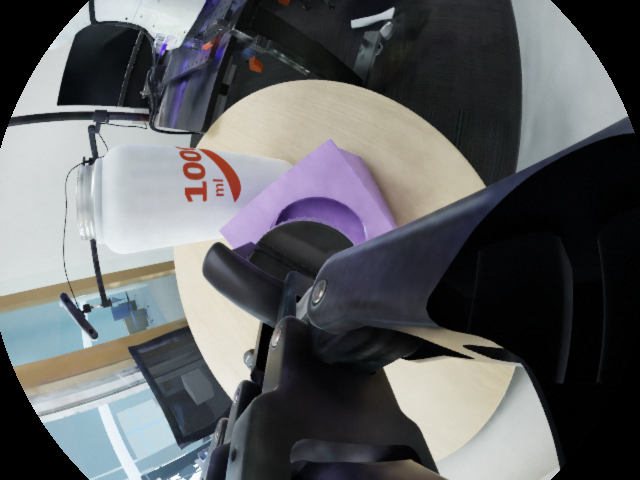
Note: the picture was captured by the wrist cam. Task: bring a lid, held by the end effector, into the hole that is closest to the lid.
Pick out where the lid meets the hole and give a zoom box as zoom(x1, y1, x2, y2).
zoom(230, 170, 420, 360)
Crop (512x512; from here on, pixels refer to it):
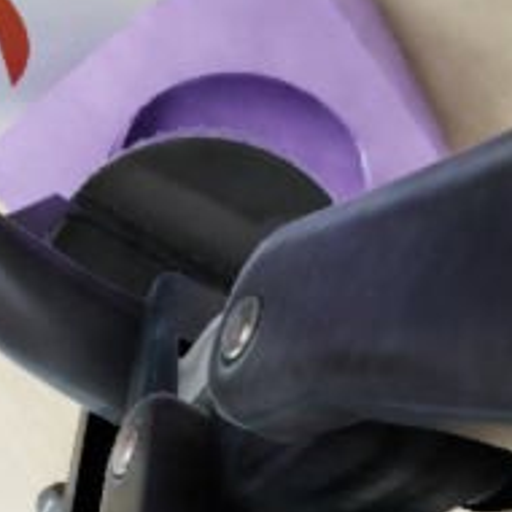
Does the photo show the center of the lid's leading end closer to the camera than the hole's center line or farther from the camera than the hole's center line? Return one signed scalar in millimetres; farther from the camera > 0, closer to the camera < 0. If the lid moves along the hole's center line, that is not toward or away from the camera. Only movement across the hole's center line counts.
11
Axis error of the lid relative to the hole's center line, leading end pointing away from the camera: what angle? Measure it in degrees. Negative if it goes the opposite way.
6
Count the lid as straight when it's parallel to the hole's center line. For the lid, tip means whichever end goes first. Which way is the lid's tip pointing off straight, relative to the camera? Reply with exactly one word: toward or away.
away
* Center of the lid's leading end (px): x=206, y=269
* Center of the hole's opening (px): x=235, y=212
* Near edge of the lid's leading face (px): x=235, y=127
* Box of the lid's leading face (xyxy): [66, 124, 350, 394]
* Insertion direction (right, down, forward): [0.05, -0.31, 0.95]
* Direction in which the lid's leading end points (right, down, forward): [0.00, -0.21, 0.98]
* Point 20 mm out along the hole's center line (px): x=229, y=243
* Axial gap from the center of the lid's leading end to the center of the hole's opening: 14 mm
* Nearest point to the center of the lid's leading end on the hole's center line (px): x=231, y=232
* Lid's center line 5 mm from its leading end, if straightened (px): x=204, y=279
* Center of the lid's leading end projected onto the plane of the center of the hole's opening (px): x=212, y=246
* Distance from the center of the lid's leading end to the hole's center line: 11 mm
